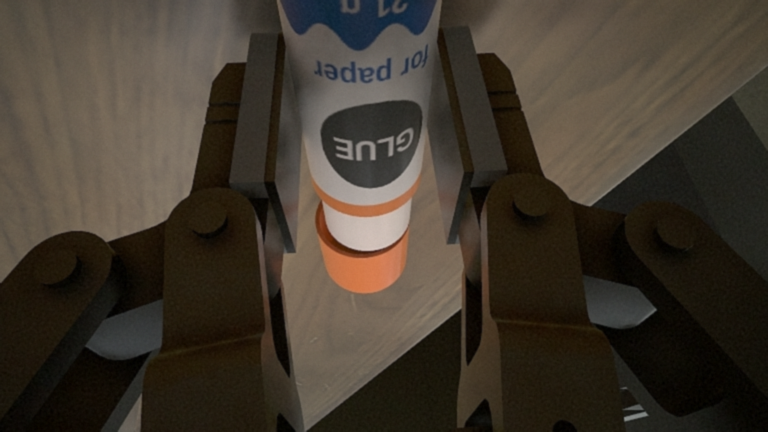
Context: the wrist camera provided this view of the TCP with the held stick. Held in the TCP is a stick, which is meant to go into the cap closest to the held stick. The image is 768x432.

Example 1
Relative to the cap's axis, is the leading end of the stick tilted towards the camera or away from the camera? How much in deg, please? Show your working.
Leading end at (367, 213)
50 mm back along its center line: (362, 82)
If it were straight, that would be at (359, 79)
The difference has a component of 3.0 px towards the camera
At about 3.32 px/mm, that's 3.0 / 3.32 = 0.9 mm
Its rear end leans asin(0.9 / 50) = 1° that way, so its leading end points away from the camera
Final answer: 1° away
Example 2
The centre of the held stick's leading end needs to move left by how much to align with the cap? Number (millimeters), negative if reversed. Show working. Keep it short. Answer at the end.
Leading end at (367, 213), cap at (362, 216)
Gap along the axis ≈ 1.6 mm
Pushed straight in, it lands at (367, 216)
Its miss has a component of 5.3 px right
Scale that way ≈ 3.4 px/mm
Offset = 5.3 / 3.4 = 1.6 mm
Final answer: 1.6
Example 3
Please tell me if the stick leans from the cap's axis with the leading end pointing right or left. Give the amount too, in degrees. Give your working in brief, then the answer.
Leading end at (367, 213)
50 mm back along its center line: (362, 82)
If it were straight, that would be at (359, 79)
The difference has a component of 2.9 px right
At about 4.87 px/mm, that's 2.9 / 4.87 = 0.6 mm
Its rear end leans asin(0.6 / 50) = 1° that way, so its leading end points left
Final answer: 1° left
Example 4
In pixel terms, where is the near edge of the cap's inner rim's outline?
(364, 254)
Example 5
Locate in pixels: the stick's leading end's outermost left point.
(325, 216)
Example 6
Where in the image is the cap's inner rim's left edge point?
(319, 219)
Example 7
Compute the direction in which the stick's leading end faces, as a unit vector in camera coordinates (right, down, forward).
[-0.01, 0.54, 0.84]
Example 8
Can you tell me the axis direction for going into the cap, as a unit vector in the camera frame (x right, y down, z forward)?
[0.00, 0.55, 0.84]
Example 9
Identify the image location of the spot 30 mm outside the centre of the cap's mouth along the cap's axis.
(357, 148)
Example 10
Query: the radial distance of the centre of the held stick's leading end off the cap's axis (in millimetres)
1.6
